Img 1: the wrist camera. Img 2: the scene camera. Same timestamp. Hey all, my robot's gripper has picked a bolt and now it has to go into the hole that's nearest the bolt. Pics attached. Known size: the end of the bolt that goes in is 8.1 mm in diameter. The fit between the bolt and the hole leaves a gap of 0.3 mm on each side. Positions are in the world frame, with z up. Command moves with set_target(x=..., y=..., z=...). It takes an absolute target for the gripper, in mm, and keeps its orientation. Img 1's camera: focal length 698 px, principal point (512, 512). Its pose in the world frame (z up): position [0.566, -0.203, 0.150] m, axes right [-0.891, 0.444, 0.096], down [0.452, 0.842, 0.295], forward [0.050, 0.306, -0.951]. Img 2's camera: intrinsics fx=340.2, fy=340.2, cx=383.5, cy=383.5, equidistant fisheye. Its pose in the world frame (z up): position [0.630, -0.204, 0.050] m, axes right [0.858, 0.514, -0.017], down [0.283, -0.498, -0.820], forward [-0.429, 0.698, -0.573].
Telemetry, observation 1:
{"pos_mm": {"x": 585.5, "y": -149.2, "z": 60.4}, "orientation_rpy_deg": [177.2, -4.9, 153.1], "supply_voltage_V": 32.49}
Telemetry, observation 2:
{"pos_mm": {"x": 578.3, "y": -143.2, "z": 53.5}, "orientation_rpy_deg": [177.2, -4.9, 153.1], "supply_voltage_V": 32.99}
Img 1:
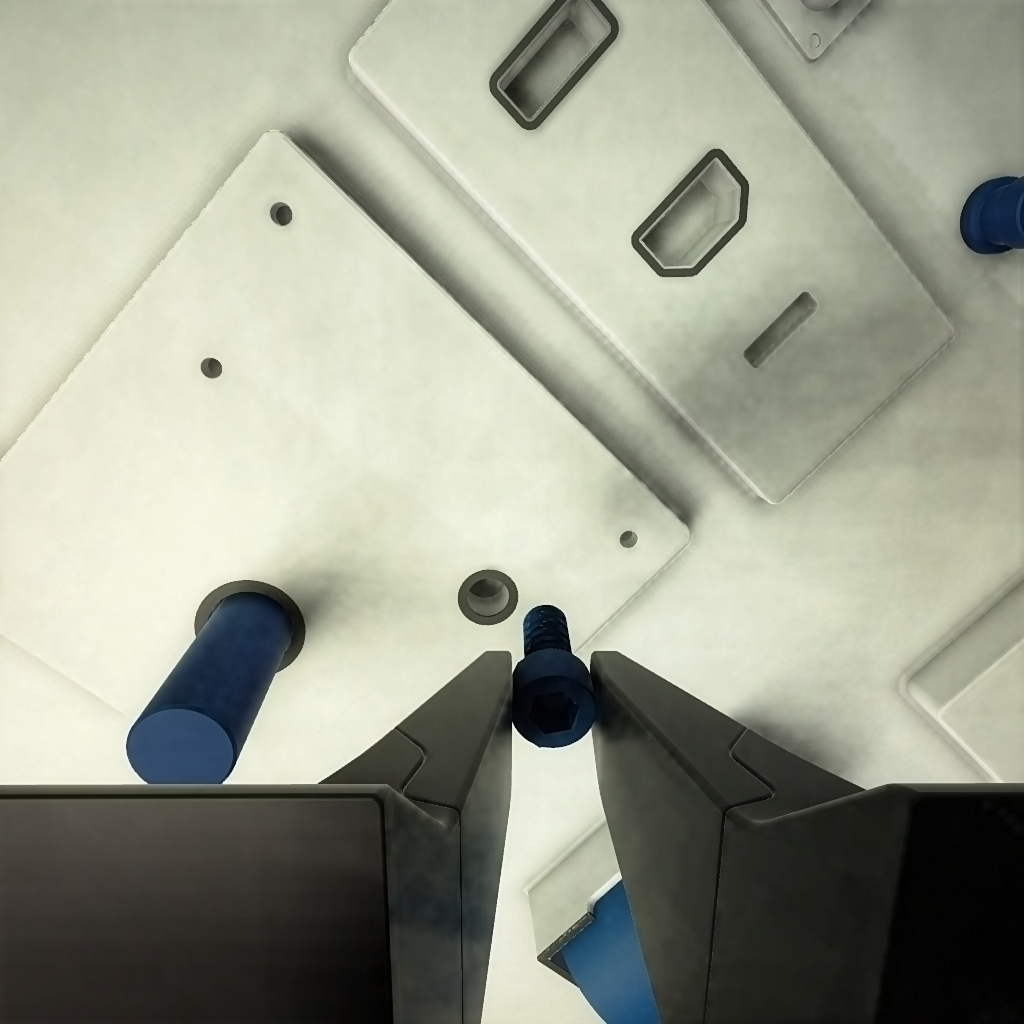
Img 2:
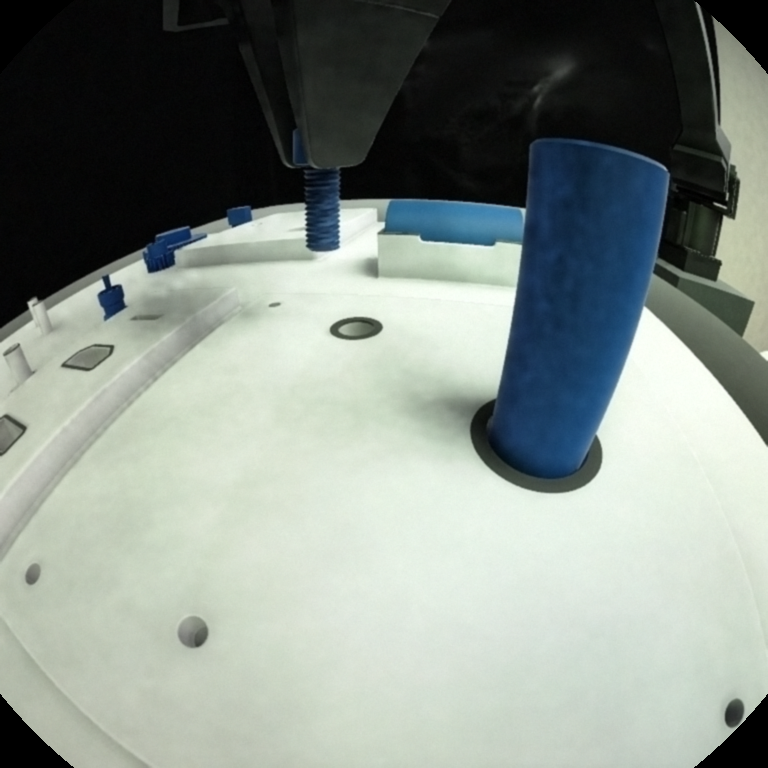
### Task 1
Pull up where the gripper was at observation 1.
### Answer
{"x": 585.5, "y": -149.2, "z": 60.4}
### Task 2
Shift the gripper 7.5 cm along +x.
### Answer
set_target(x=653.3, y=-143.2, z=53.5)
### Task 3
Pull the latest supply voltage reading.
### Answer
32.99 V
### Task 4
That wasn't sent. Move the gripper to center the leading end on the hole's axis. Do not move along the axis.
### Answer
set_target(x=588.0, y=-144.8, z=53.5)
